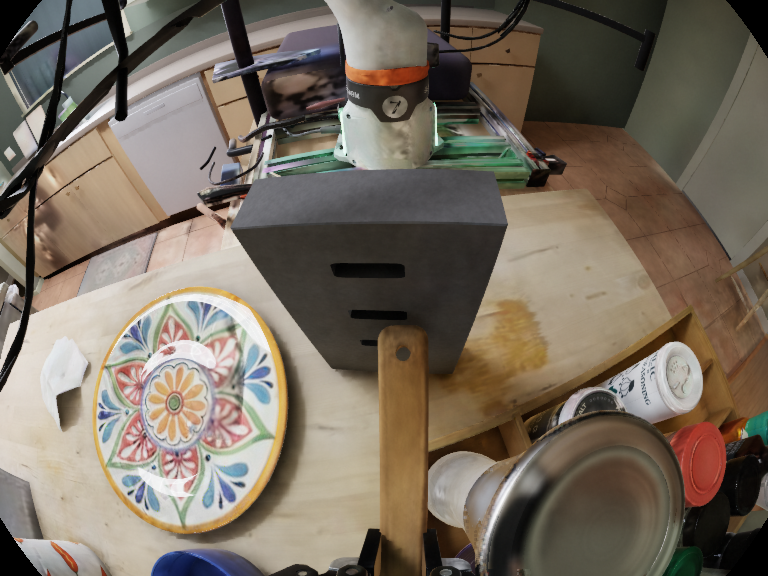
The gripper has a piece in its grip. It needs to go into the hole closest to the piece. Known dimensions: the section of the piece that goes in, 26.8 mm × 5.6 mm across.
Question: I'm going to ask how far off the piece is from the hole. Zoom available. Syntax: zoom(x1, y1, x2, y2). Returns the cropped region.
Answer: zoom(300, 260, 540, 500)
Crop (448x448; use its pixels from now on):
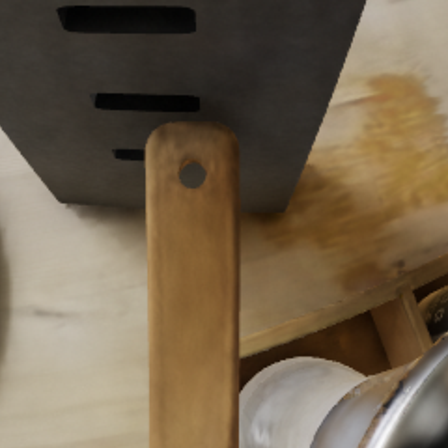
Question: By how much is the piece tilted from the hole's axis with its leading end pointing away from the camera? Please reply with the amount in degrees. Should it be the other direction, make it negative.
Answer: -8
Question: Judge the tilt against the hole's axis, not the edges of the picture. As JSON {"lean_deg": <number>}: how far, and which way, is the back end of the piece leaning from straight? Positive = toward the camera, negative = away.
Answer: {"lean_deg": -8}
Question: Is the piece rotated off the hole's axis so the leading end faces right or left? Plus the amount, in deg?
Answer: left, 4°
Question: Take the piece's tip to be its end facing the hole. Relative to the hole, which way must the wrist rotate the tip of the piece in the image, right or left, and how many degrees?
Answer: Right, 4 degrees
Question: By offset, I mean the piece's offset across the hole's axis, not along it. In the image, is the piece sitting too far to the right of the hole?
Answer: Yes
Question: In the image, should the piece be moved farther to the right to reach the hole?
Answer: No
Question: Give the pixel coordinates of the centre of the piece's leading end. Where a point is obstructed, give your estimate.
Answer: (191, 124)
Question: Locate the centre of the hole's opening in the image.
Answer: (145, 102)
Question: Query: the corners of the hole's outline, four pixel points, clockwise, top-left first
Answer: (88, 92), (199, 95), (200, 112), (95, 109)
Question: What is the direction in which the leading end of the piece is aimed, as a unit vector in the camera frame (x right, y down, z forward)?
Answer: [0.01, -0.91, 0.41]
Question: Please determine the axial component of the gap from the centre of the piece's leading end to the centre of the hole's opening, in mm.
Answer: 6.4 mm
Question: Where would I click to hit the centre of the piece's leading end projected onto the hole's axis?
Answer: (143, 122)
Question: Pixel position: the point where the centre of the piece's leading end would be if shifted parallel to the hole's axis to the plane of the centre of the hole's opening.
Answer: (192, 104)
